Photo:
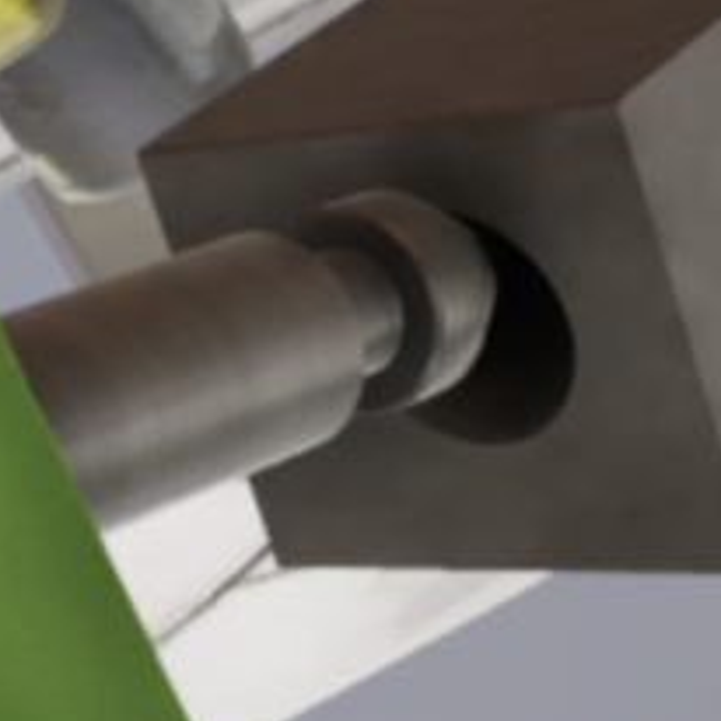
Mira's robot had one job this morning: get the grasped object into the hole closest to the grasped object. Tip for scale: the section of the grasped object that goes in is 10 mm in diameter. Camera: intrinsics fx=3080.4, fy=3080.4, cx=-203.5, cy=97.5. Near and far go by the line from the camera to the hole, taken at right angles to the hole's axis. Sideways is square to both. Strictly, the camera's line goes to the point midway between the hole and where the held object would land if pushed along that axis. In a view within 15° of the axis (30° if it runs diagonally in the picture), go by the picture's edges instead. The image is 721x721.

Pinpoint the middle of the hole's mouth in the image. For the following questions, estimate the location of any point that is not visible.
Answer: (457,328)

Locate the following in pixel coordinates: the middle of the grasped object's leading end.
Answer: (441,276)

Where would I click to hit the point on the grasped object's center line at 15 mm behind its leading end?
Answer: (255,347)

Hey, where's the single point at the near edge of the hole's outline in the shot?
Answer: (535,264)

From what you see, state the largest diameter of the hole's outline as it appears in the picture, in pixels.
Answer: 264

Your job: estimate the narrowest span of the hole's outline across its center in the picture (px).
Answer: 196

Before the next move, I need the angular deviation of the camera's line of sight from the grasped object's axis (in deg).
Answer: 36

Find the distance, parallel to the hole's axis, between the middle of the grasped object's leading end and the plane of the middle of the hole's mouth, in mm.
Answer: 1.8 mm

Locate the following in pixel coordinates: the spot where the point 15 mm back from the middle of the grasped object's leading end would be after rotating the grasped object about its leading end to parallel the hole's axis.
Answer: (271,415)

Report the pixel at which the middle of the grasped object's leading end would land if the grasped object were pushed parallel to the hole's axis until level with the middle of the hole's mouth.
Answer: (460,261)

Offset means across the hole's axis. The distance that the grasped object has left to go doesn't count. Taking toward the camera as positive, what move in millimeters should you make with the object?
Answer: -2.9 mm

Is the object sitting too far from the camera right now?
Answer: No

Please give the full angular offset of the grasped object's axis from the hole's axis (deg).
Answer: 12

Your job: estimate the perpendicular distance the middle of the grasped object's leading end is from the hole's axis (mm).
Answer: 3.8
